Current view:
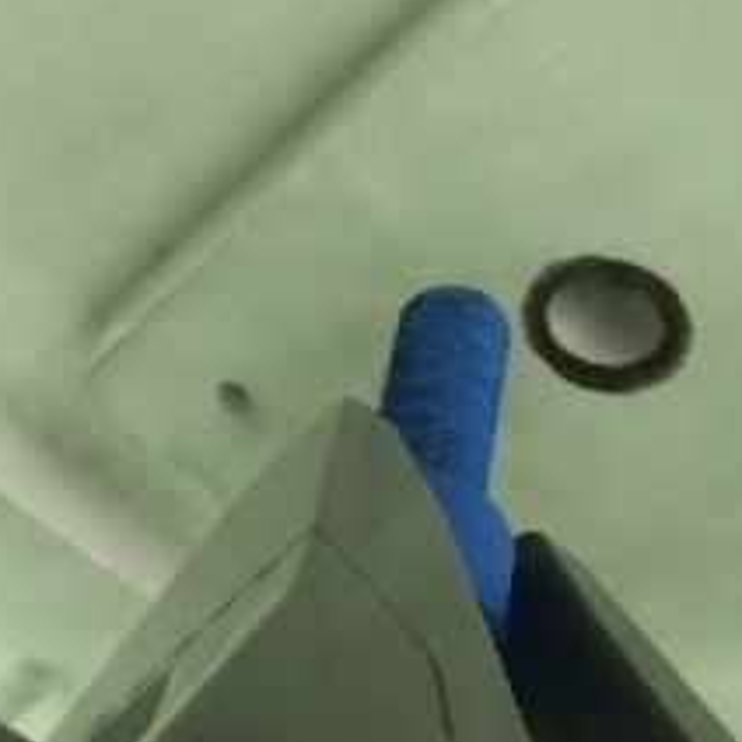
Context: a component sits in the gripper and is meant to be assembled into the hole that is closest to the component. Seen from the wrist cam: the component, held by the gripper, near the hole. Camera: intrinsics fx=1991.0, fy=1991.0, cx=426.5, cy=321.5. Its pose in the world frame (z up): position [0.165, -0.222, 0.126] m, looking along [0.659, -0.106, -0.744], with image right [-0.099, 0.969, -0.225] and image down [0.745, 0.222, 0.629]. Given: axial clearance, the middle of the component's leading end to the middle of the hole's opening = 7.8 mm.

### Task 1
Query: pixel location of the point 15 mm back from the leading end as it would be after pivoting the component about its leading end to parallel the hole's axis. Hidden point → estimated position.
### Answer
[404, 476]
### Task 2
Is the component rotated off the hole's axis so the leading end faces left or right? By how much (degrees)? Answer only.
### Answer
Left, 5 degrees
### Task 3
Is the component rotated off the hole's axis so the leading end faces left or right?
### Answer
Left
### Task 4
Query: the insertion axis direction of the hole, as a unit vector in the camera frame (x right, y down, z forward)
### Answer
[0.23, -0.63, 0.74]
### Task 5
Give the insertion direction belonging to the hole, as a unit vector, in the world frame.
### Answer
[0.00, 0.00, -1.00]
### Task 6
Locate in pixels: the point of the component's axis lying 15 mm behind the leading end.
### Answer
[426, 479]
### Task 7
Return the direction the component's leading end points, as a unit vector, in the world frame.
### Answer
[0.01, -0.09, -1.00]
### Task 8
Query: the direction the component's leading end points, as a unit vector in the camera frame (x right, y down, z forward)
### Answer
[0.13, -0.64, 0.76]
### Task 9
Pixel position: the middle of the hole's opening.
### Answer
[604, 326]
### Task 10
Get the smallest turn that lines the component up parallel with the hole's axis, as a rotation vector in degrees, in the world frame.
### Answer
[5, 1, 0]
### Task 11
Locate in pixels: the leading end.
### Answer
[454, 329]
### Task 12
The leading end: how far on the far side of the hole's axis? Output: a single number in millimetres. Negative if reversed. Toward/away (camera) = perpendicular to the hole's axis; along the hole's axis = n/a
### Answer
-2.5
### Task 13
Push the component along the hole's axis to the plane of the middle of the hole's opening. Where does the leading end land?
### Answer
[477, 261]
